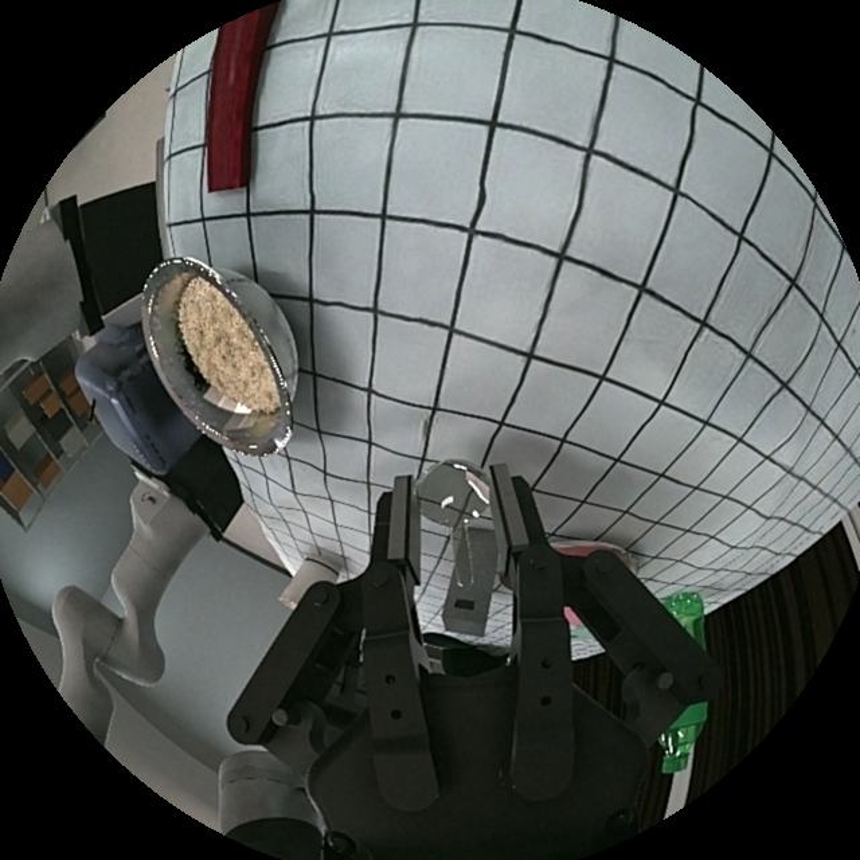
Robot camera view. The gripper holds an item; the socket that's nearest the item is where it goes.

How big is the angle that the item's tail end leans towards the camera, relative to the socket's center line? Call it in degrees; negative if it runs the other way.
1
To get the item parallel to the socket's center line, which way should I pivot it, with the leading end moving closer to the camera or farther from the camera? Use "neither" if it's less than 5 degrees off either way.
neither
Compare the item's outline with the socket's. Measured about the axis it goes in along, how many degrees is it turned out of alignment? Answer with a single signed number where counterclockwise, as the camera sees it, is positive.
+19 degrees
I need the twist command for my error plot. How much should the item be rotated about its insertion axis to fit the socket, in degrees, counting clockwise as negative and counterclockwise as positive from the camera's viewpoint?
-19°
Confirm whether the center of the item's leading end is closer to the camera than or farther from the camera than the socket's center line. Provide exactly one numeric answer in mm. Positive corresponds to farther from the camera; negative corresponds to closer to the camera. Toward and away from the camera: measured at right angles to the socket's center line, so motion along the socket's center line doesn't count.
9.8
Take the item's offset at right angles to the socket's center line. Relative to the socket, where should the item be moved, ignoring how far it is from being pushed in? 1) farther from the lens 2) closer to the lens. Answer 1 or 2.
2
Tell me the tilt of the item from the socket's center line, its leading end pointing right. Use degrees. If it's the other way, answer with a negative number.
1
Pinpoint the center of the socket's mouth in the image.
(464, 604)
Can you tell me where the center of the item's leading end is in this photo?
(465, 584)
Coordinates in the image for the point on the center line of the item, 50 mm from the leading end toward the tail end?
(462, 554)
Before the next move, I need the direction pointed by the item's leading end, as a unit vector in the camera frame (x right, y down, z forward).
[0.14, 0.74, 0.66]
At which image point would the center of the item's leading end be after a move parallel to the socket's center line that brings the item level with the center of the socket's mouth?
(466, 591)
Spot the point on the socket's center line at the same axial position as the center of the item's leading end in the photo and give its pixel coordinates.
(464, 597)
